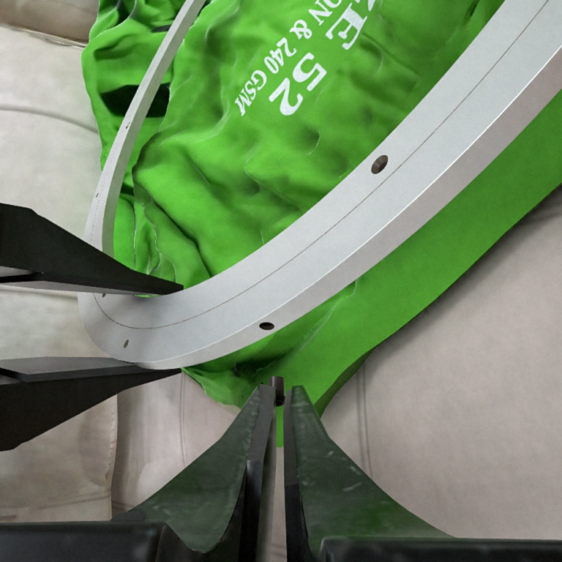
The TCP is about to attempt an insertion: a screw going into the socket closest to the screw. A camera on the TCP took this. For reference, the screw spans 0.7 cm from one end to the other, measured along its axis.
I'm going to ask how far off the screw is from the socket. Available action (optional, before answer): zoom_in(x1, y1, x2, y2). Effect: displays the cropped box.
zoom_in(210, 290, 330, 410)
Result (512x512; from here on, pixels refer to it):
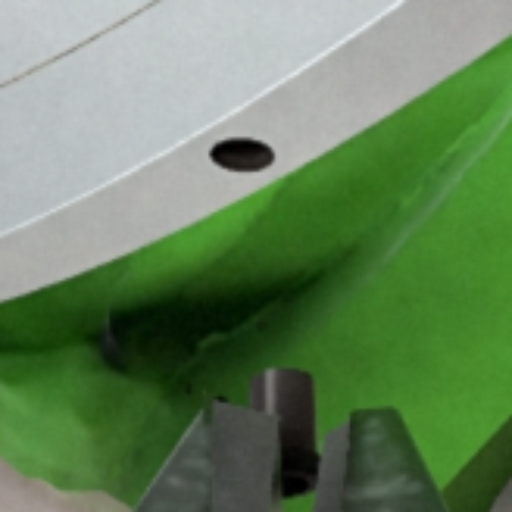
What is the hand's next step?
Swing the screw's tail end 5 degrees left, pivoting on its leading end. Shift the screw 0.35 cm left and 0.14 cm towards the camera. Then slide it straight in.
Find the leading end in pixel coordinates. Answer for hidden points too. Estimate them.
(282, 382)
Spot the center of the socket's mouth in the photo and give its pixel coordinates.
(242, 155)
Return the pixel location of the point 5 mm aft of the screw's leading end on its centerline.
(285, 455)
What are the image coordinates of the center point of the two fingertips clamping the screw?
(290, 394)
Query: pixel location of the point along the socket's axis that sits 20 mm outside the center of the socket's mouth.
(224, 427)
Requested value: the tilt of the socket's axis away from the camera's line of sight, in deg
58
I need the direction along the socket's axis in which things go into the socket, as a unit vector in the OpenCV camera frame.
[0.04, -0.81, 0.59]
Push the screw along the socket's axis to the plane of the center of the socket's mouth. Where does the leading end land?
(293, 169)
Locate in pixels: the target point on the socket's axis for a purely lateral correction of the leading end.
(228, 369)
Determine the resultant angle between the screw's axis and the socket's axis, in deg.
5
